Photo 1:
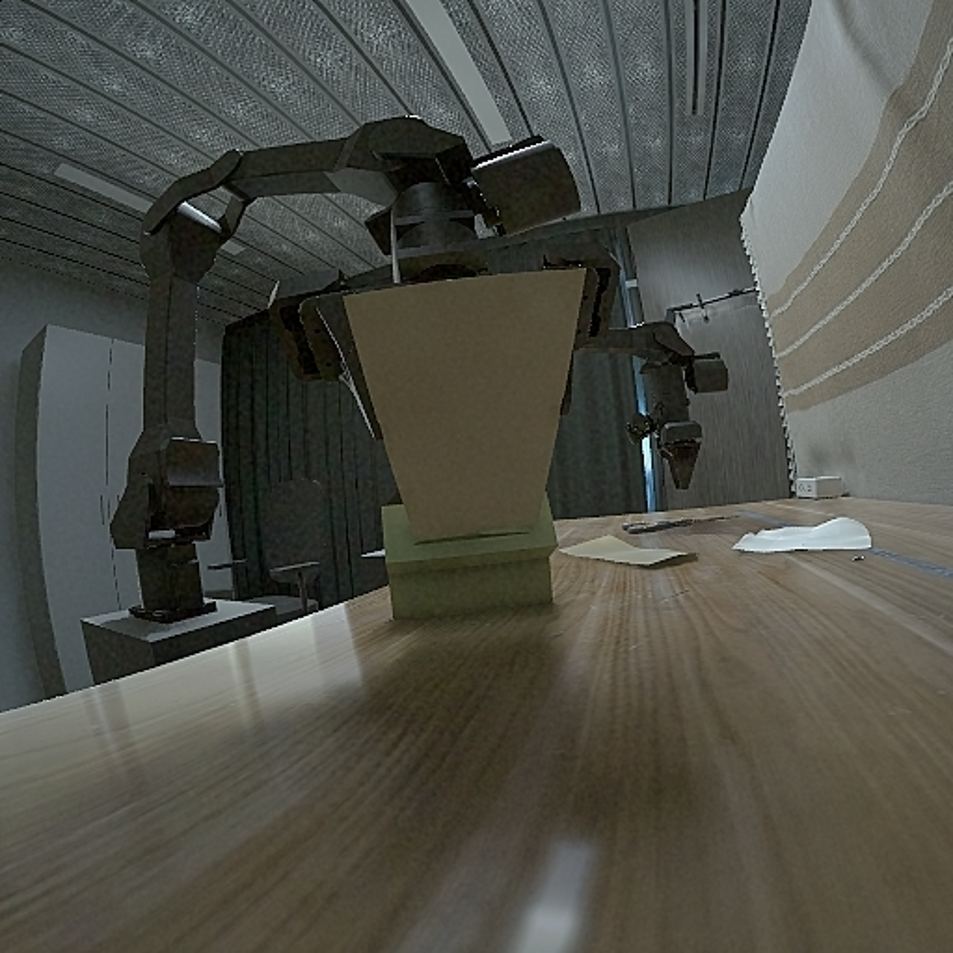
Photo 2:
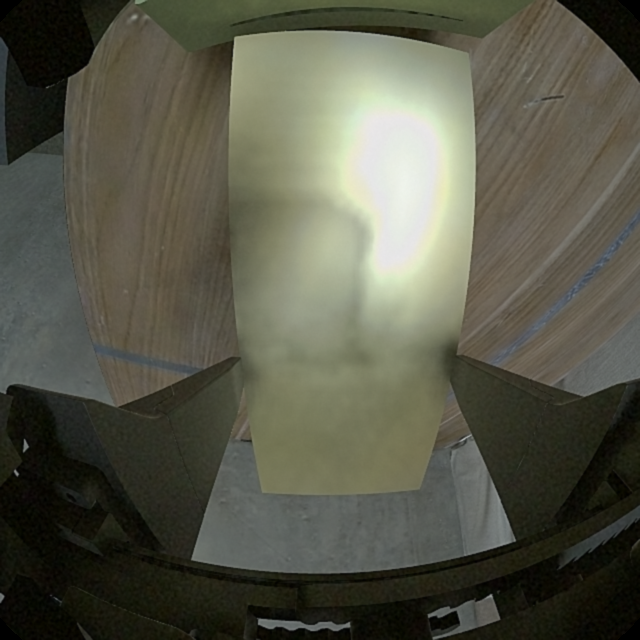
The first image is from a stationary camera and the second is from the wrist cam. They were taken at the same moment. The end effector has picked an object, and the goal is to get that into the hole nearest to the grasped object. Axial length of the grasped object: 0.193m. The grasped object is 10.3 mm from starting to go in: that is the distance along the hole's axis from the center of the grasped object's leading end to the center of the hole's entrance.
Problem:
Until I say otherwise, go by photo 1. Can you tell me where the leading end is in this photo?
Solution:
(477, 532)
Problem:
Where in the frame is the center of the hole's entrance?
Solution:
(475, 536)
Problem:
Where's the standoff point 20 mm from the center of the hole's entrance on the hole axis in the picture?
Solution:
(478, 525)
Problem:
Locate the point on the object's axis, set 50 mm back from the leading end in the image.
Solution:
(475, 495)
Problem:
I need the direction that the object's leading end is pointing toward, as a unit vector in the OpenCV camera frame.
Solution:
[0.02, 0.52, 0.85]
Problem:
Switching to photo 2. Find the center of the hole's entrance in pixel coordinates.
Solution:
(352, 9)
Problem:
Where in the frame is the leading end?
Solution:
(356, 32)
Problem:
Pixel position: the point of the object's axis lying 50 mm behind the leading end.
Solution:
(358, 165)
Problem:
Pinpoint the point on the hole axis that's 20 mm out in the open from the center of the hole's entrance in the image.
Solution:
(360, 54)
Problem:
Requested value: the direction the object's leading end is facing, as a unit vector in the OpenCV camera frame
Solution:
[0.00, -0.94, -0.35]
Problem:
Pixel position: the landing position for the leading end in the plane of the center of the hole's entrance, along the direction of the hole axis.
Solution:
(352, 10)
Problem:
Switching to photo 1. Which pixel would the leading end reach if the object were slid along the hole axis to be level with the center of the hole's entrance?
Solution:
(475, 537)
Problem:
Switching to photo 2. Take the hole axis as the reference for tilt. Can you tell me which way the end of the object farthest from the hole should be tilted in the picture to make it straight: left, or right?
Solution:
Right
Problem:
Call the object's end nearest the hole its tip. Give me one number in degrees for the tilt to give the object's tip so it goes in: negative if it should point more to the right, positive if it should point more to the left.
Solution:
+6°
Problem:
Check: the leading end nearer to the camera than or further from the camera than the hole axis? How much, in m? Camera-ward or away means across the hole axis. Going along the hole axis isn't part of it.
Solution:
Further, 0.0007 m
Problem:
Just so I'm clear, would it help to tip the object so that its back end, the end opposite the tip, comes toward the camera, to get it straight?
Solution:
No
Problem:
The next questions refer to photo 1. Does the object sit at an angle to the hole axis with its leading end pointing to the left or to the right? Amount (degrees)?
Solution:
Right, 8 degrees
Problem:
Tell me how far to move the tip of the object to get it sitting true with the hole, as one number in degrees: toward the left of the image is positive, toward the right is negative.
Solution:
8°
